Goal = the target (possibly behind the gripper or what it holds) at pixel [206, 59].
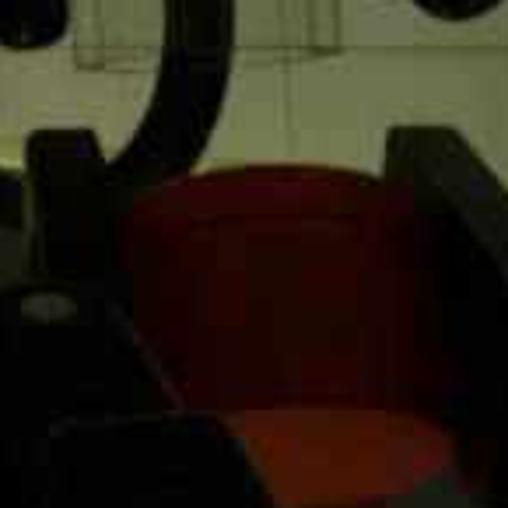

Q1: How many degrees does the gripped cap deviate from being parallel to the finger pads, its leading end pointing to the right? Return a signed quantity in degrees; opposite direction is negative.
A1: 0

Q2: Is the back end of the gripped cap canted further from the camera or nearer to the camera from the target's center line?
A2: nearer
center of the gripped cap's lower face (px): [254, 237]
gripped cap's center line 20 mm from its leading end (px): [279, 437]
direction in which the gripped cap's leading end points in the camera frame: [-0.01, -0.86, 0.51]
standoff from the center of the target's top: 17.3 mm
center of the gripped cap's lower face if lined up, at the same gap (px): [217, 231]
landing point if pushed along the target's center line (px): [244, 60]
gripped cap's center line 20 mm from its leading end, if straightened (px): [266, 439]
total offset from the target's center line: 5.8 mm
